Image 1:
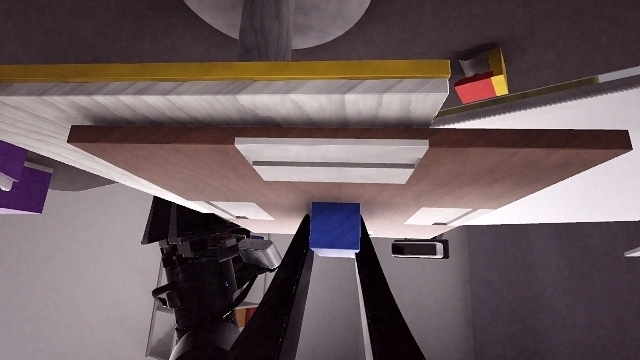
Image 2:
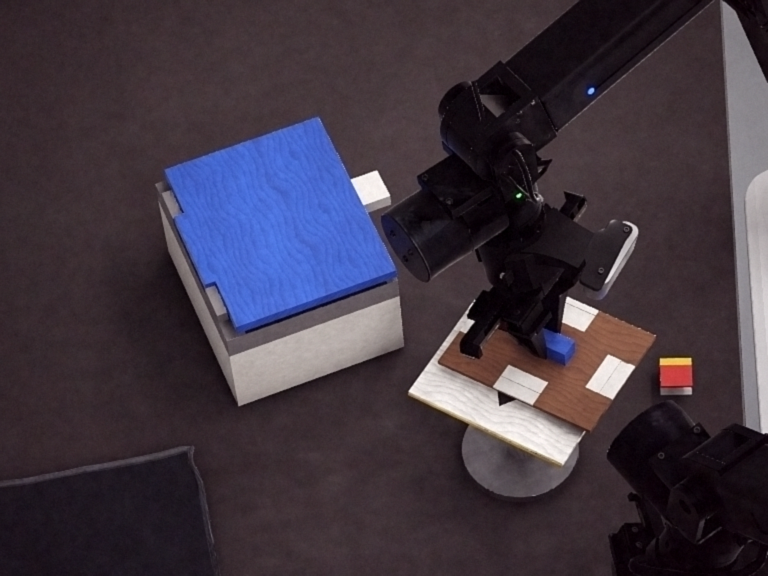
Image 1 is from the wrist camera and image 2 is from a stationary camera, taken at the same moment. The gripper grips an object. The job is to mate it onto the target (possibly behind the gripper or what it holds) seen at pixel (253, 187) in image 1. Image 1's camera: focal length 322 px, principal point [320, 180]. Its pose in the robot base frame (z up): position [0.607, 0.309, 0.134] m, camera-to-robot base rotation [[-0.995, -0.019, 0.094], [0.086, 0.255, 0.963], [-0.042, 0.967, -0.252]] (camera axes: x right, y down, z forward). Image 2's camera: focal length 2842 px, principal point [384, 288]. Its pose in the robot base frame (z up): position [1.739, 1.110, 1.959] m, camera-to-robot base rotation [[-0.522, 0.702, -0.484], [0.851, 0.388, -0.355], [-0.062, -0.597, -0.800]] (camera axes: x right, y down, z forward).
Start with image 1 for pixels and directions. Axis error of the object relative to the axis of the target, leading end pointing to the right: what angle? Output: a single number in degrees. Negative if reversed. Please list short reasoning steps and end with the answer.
Leading end at [337, 204]
10 mm back along its center line: [336, 229]
If it were straight, that would be at [336, 230]
The difference has a component of 0.1 px to the left
At about 2.56 px/mm, that's 0.1 / 2.56 = 0.0 mm
Its back end leans asin(0.0 / 10) = 0° that way
Answer: 0
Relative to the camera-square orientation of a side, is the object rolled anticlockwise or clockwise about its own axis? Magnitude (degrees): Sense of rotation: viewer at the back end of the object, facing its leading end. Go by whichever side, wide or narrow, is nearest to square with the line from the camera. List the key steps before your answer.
Across its leading end, its midline runs from [209, 201] to [474, 208]
Square to the camera, that would run from [208, 200] to [473, 209]
So it's rolled about 2° anticlockwise
Answer: 2° anticlockwise
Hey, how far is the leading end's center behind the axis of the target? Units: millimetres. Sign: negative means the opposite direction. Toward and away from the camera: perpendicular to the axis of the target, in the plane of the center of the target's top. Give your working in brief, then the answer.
Image 1: leading end at [337, 204], target at [253, 187]
Image 2: leading end at [546, 351], target at [518, 379]
Let g be the gap along the axis, d the offset away from image 1's camera, and s the offset to the right in image 1
s ≈ 33.0 mm
In image 1 it looks 3.7 mm out along the axis: 0.98 g + 0.21 d - 0.03 s = 3.7
In image 2 it looks 23.8 mm across the axis (right is positive): 0.75 d + 0.66 s = 23.8
Solving: g = 4.2 mm, d = 2.7 mm
Answer: 2.7
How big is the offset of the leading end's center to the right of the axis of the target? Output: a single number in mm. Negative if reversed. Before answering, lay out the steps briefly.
Leading end at [337, 204], target at [253, 187]
Gap along the axis ≈ 4.2 mm
Pushed straight on, it lands at [337, 194]
Its miss has a component of 84.2 px to the right
Scale that way ≈ 2.56 px/mm
Offset = 84.2 / 2.56 = 32.9 mm
Answer: 32.9
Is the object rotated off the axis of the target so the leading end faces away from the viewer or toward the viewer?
Away
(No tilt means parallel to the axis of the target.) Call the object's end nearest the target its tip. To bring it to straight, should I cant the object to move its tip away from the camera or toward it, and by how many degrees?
Tip toward the camera, 2°
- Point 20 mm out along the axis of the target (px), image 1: [248, 240]
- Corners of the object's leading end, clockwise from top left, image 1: [70, 124], [629, 128], [429, 232], [254, 226]
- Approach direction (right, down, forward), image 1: [0.04, -0.97, 0.25]
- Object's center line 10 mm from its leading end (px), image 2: [546, 343]
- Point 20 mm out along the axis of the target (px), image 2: [517, 364]
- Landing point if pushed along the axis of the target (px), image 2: [546, 354]
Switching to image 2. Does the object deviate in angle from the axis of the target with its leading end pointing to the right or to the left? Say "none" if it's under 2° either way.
none
